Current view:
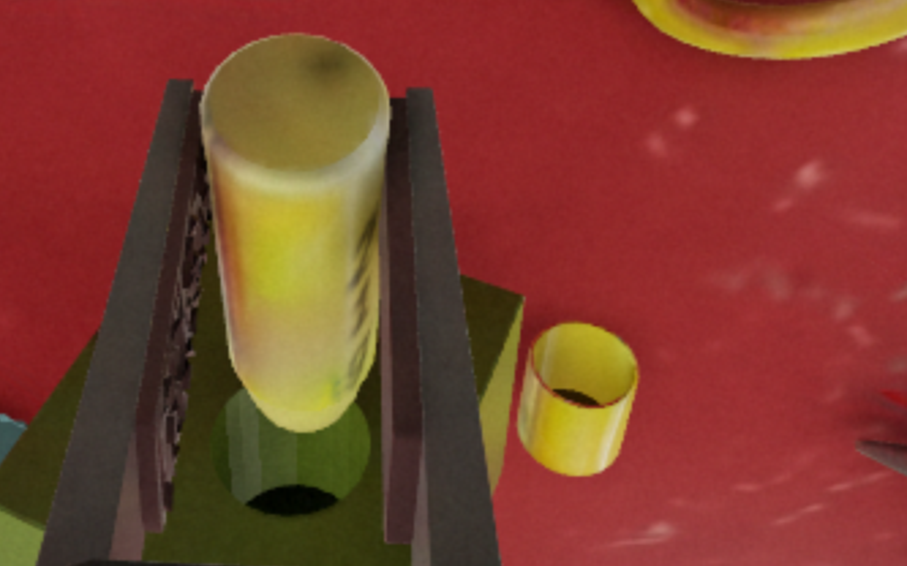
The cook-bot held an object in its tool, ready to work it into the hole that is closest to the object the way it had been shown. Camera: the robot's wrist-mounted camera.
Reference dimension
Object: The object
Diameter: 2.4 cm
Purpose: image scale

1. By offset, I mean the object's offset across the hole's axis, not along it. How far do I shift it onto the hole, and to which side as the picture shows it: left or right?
3 mm to the left
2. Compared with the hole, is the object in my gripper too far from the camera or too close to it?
It's too far from the camera.
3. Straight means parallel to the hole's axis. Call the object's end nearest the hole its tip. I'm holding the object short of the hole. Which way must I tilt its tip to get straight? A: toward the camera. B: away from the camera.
A
